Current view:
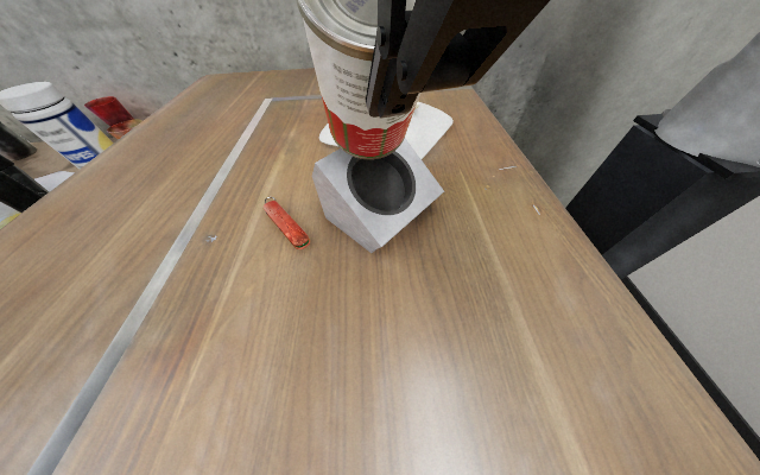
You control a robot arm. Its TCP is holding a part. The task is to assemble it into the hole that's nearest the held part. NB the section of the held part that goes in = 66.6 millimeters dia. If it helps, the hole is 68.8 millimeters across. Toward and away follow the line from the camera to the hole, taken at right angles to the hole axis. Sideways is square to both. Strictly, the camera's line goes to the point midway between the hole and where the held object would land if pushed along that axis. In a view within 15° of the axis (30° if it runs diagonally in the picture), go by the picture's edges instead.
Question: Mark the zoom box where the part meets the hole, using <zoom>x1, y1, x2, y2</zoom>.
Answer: <zoom>180, 0, 530, 350</zoom>
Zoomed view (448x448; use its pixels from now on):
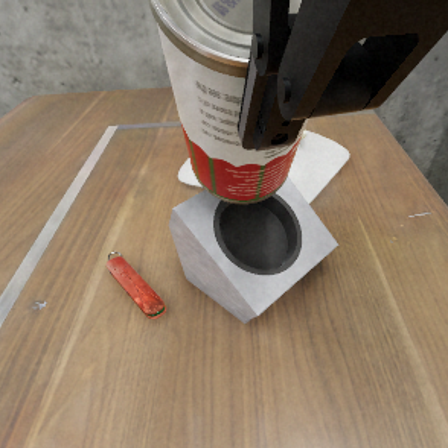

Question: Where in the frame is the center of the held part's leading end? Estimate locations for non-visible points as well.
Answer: (241, 156)

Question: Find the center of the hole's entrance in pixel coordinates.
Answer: (260, 229)

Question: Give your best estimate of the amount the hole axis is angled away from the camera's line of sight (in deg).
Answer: 34

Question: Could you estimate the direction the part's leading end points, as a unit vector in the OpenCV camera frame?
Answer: [-0.08, 0.08, 0.99]

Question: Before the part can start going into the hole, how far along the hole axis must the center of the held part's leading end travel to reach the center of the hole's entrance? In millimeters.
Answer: 43 mm

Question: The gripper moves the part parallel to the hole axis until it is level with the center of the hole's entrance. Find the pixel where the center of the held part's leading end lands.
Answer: (223, 191)

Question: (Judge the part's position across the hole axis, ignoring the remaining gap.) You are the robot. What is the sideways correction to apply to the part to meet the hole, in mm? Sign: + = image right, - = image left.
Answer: +41 mm

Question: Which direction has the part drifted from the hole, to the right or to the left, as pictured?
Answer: It has drifted to the left.

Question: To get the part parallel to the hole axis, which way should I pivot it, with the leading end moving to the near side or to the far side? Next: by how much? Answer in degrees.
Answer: 15 deg to the near side

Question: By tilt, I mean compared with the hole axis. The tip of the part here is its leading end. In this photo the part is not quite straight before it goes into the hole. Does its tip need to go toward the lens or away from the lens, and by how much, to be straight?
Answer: Toward the lens, 15°

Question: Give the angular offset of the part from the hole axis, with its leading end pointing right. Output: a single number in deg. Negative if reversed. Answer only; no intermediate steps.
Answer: +11

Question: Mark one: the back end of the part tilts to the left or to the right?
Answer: left

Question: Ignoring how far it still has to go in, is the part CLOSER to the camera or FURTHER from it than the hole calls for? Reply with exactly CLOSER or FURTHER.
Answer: FURTHER
